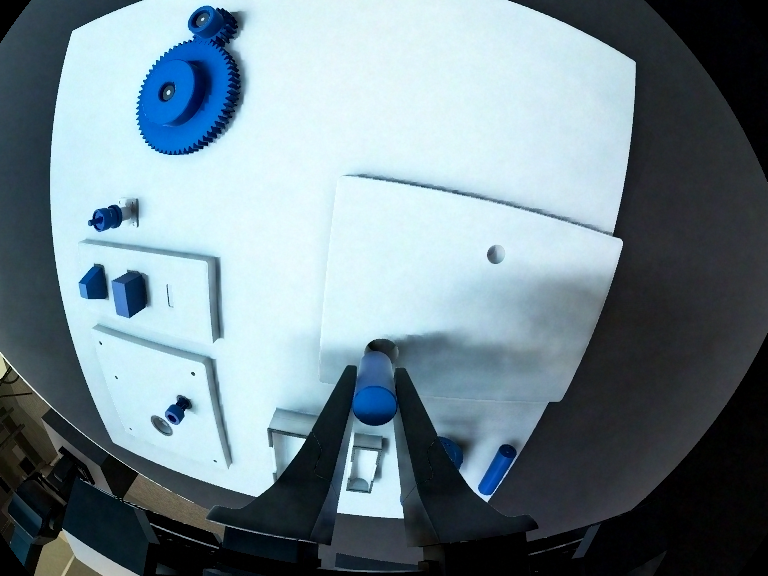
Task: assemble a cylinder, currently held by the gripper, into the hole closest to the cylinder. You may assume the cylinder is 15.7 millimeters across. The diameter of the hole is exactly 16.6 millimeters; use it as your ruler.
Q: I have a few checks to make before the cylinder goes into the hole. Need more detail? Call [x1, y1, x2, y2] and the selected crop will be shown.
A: [270, 340, 460, 530]
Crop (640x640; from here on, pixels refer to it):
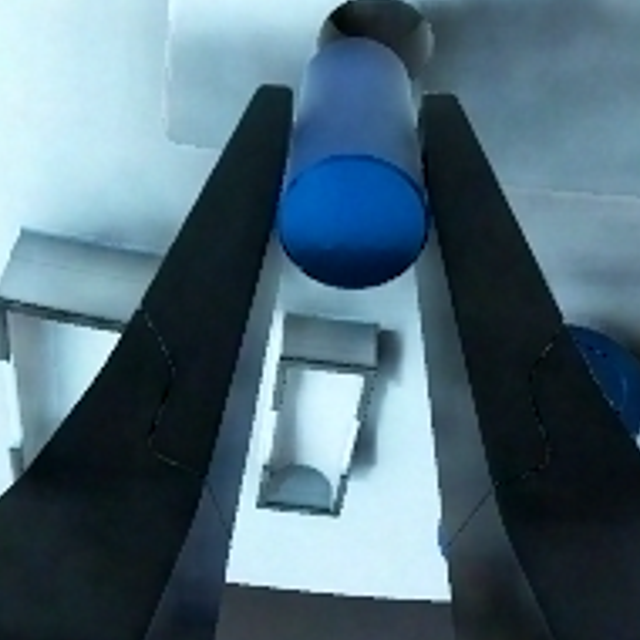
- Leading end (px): (355, 87)
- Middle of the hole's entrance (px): (375, 45)
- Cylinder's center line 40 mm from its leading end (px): (353, 192)
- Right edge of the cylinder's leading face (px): (409, 89)
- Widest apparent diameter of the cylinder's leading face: 107 px
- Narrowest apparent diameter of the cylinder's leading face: 101 px
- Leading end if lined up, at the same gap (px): (375, 60)
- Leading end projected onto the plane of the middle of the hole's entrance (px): (356, 72)

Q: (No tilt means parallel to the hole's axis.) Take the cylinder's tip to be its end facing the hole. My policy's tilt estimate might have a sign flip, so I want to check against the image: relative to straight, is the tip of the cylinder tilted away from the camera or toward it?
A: The tip is tilted away from the camera.

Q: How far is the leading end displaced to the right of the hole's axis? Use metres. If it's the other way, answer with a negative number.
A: -0.0027

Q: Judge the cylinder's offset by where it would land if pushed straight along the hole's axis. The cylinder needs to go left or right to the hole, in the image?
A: Right

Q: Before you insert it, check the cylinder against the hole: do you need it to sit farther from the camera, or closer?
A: Closer

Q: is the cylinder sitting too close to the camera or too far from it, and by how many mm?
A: too far from the camera, 5.0 mm

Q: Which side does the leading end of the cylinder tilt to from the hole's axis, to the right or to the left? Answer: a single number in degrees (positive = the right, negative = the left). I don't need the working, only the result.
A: -1
